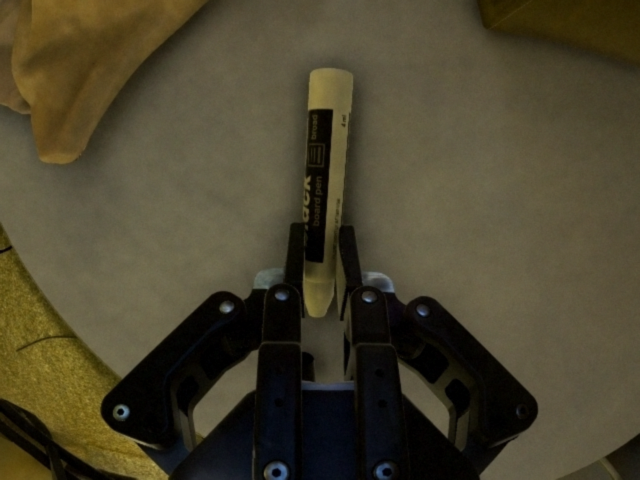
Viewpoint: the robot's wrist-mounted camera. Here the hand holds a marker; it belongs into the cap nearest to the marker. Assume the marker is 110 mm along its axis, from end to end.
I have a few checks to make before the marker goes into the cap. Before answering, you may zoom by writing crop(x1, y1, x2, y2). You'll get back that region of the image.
crop(190, 190, 410, 410)
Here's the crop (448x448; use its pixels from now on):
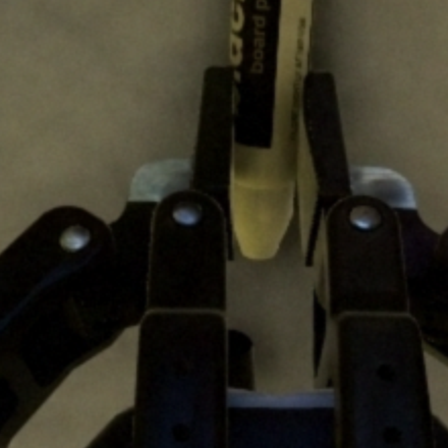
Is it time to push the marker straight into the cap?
Not yet. Shift the marker 8.2 mm left and 2.0 mm towards the camera. Then slide it straight in.
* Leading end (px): (258, 251)
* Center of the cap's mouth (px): (223, 345)
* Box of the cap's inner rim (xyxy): [194, 330, 251, 361]
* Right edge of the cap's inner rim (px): (252, 345)
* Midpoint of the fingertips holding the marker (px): (266, 101)
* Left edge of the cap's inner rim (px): (194, 344)
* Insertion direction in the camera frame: [-0.03, 0.98, 0.21]
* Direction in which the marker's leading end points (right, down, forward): [-0.06, 0.97, 0.24]
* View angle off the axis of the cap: 56.3°
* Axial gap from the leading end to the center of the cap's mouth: 25.4 mm
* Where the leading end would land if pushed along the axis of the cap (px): (256, 341)
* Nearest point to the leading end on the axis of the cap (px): (223, 254)
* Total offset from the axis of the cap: 8.4 mm
